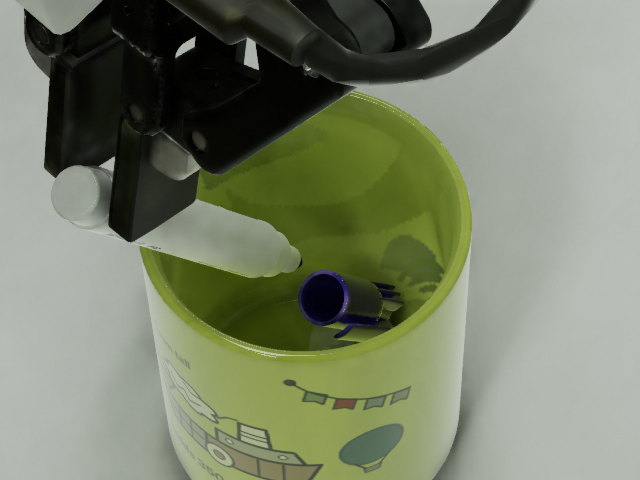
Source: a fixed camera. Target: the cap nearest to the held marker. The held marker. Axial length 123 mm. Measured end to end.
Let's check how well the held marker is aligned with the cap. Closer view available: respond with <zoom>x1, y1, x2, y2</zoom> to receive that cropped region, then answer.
<zoom>210, 150, 410, 350</zoom>
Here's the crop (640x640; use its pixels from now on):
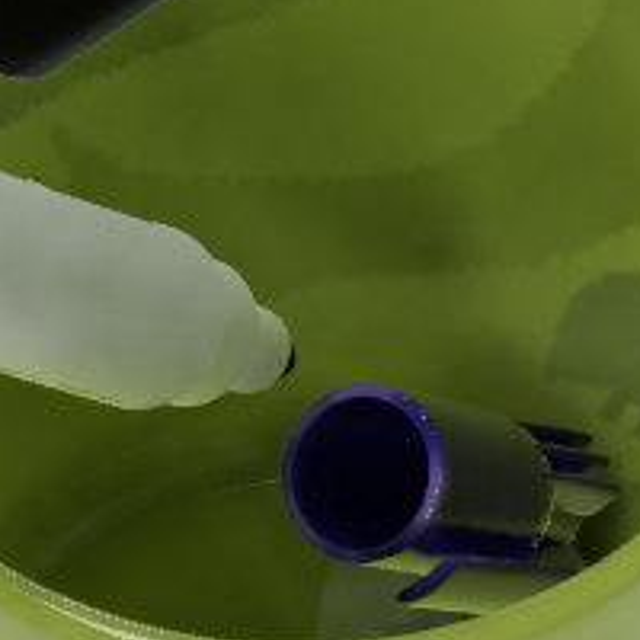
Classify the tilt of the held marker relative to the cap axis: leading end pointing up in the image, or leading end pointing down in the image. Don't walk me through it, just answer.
down
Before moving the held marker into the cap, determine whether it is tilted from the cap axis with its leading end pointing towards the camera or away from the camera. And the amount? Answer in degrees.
away, 2°
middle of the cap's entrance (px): (360, 472)
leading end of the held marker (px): (287, 361)
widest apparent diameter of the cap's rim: 153 px
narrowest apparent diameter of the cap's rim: 136 px
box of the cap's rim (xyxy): [292, 397, 429, 548]
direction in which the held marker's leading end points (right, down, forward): [0.40, 0.14, 0.91]
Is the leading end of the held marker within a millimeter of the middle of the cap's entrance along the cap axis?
no
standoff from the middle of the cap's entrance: 18.0 mm
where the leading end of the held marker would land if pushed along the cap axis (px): (382, 382)
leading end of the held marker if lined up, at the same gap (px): (265, 454)
